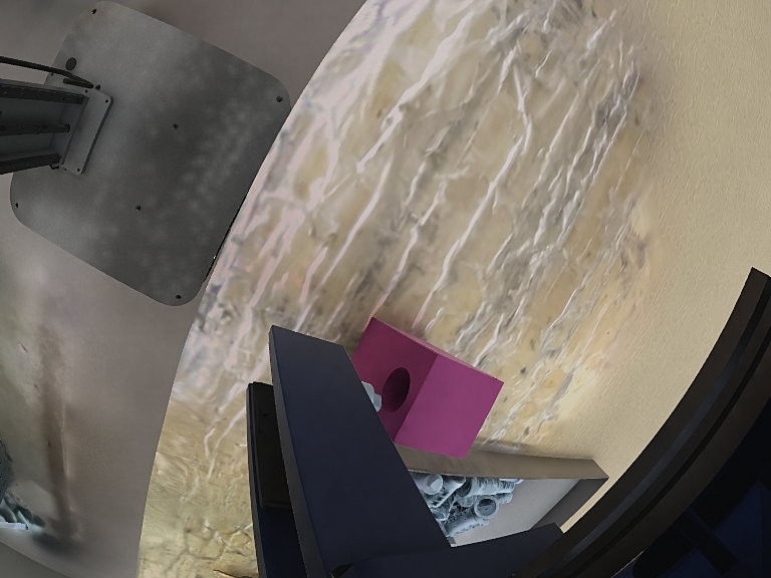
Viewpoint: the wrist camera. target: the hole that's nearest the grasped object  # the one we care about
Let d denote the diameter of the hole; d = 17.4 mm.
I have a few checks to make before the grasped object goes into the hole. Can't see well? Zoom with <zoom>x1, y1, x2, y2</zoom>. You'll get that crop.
<zoom>310, 320, 460, 470</zoom>
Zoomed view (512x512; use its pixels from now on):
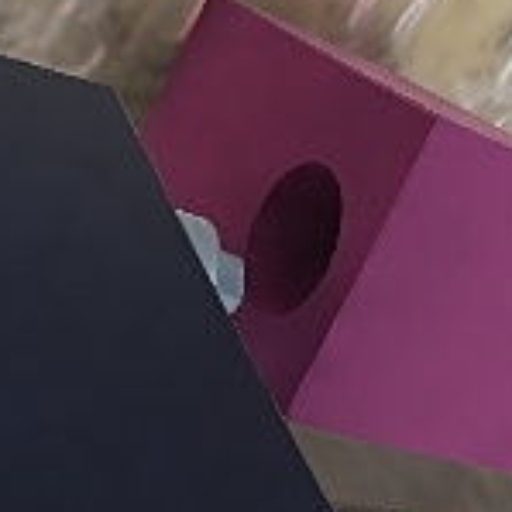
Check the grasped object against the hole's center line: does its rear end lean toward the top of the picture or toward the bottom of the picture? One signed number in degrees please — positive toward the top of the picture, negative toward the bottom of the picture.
-2
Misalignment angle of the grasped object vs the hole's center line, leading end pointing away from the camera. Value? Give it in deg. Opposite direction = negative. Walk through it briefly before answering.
Leading end at (228, 295)
10 mm back along its center line: (141, 268)
If it were straight, that would be at (146, 268)
The difference has a component of 6.0 px further from the camera
At about 4.28 px/mm, that's 6.0 / 4.28 = 1.4 mm
Its rear end leans asin(1.4 / 10) = 8° that way, so its leading end points nearer to the camera
Answer: -8
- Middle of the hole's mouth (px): (290, 239)
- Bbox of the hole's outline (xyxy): [242, 161, 342, 317]
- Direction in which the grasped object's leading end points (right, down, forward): [0.88, 0.38, 0.28]
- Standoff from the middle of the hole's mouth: 4.0 mm
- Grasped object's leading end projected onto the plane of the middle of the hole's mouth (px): (259, 305)
